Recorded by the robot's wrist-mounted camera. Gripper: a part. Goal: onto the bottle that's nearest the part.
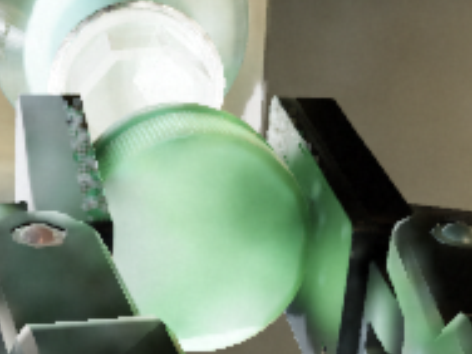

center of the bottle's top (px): (144, 117)
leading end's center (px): (172, 201)
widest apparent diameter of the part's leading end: 207 px
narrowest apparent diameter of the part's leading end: 194 px
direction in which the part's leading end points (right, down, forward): [-0.05, -0.28, 0.96]
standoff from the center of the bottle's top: 26 mm
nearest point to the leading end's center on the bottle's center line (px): (161, 173)
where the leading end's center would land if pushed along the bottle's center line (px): (154, 142)
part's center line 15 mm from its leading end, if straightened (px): (185, 243)
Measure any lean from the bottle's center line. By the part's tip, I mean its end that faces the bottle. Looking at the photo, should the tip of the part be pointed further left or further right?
It should be pointed further right.
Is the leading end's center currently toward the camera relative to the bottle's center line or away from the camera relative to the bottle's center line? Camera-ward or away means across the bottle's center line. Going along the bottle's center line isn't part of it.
away
